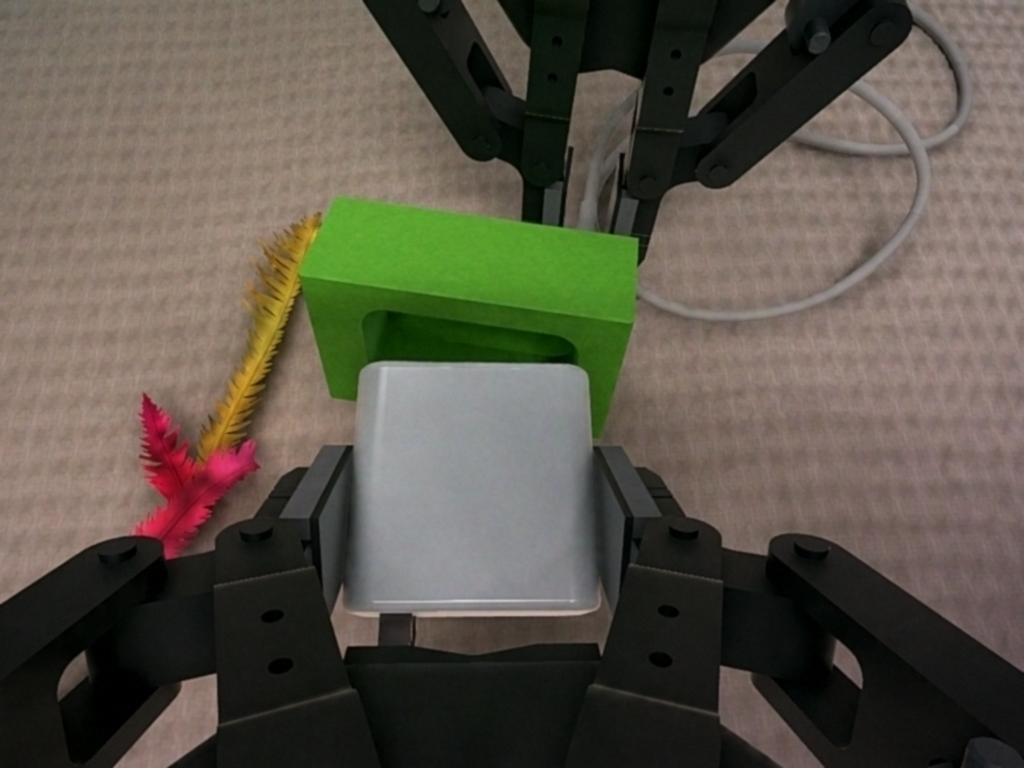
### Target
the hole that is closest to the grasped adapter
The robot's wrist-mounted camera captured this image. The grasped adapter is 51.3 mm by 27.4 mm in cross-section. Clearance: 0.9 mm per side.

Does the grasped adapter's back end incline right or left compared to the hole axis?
right
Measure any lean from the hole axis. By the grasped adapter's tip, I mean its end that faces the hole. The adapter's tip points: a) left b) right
a
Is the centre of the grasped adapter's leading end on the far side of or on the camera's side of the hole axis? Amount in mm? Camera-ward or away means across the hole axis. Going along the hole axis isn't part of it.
camera's side, 5 mm
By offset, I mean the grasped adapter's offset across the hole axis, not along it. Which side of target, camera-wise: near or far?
Near.
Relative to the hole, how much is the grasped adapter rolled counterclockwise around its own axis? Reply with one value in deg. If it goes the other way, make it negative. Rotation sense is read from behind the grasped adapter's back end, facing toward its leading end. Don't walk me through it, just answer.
-1.6
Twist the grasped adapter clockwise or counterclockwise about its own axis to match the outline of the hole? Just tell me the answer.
counterclockwise
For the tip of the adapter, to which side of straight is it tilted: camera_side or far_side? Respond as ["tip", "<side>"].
["tip", "camera_side"]
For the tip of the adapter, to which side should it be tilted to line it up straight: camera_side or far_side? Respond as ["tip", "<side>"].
["tip", "far_side"]
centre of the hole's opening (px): (469, 362)
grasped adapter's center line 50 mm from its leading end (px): (472, 605)
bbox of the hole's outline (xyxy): [358, 306, 582, 412]
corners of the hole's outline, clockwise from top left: (358, 306), (582, 338), (567, 412), (371, 382)
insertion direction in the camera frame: [0.15, -0.78, 0.61]
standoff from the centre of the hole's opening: 10 mm
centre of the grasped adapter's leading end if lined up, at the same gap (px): (461, 392)
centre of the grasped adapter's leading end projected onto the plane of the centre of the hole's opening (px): (481, 351)
